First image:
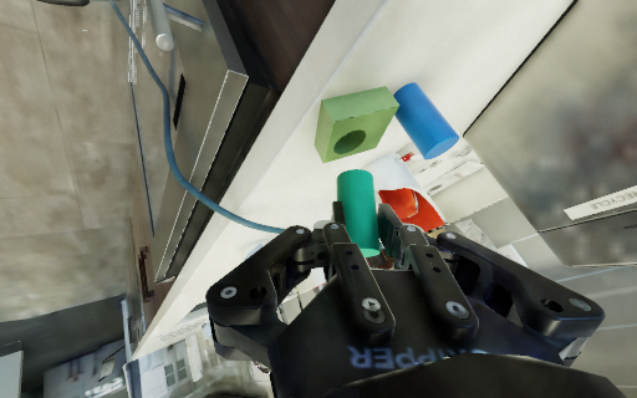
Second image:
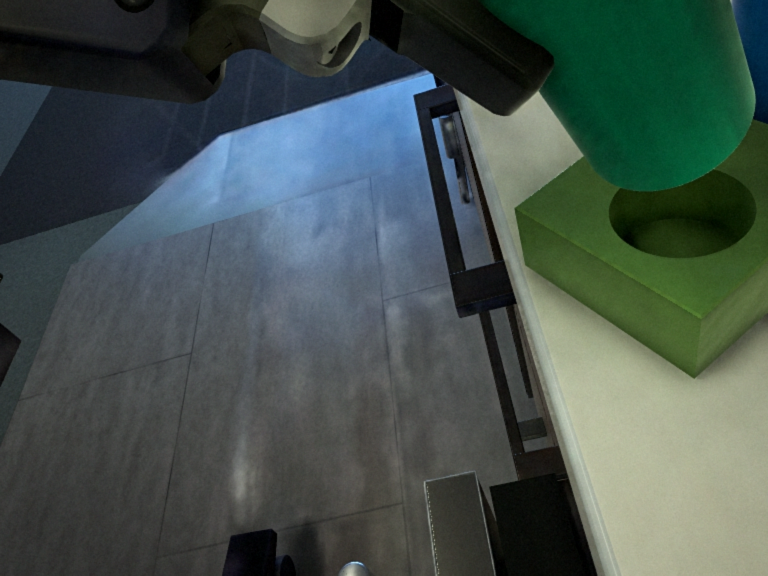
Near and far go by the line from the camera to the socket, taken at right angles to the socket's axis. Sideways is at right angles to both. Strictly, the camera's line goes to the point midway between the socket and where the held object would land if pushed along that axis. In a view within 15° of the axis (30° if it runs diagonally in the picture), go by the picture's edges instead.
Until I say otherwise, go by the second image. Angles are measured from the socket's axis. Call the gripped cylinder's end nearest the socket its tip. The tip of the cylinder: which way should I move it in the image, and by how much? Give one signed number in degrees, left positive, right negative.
15°
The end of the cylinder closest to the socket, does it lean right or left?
It leans right.
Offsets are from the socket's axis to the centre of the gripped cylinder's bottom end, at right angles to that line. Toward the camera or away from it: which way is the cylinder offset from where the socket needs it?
Toward
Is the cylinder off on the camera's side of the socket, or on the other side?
the camera's side
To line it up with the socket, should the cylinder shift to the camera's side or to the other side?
the other side
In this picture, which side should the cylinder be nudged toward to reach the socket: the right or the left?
It should be nudged toward the right.
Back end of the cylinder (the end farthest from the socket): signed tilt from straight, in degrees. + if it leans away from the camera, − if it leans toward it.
-19°
